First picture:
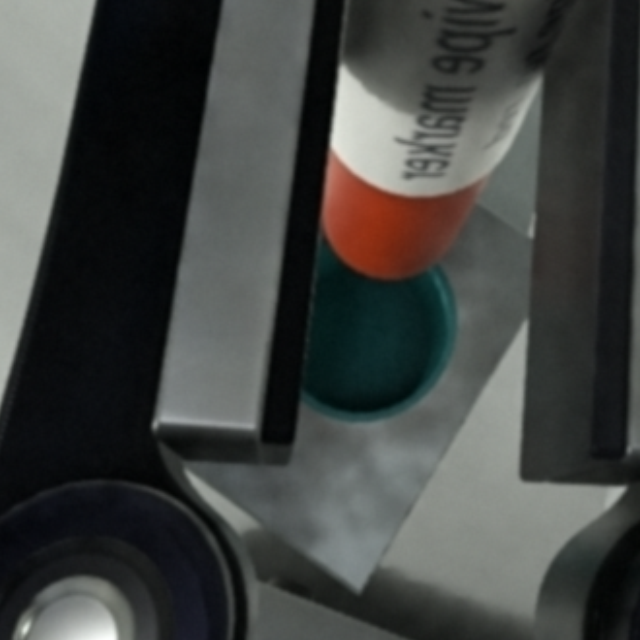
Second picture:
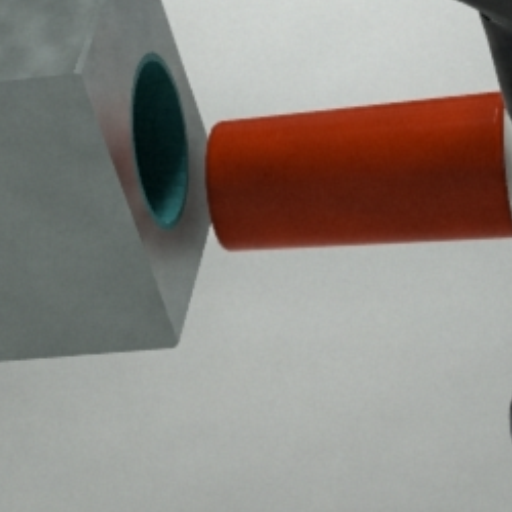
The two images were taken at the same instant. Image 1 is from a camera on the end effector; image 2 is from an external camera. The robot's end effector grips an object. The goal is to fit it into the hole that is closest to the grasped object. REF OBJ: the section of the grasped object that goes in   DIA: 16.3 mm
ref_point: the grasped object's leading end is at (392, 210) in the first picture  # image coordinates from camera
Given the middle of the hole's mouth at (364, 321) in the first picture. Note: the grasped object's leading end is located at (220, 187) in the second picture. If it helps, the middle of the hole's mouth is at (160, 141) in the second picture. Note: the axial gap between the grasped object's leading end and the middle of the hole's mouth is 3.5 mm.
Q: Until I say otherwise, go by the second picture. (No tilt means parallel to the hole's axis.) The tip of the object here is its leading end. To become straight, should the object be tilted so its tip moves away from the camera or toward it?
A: It should be tilted so its tip moves away from the camera.
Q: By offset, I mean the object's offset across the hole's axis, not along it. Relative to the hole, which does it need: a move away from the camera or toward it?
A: toward
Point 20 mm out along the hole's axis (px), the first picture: (375, 293)
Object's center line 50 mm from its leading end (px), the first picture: (437, 31)
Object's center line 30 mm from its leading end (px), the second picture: (472, 167)
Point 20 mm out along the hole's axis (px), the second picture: (327, 124)
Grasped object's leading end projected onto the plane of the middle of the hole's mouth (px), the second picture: (192, 189)
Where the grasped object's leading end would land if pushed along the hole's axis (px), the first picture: (389, 217)
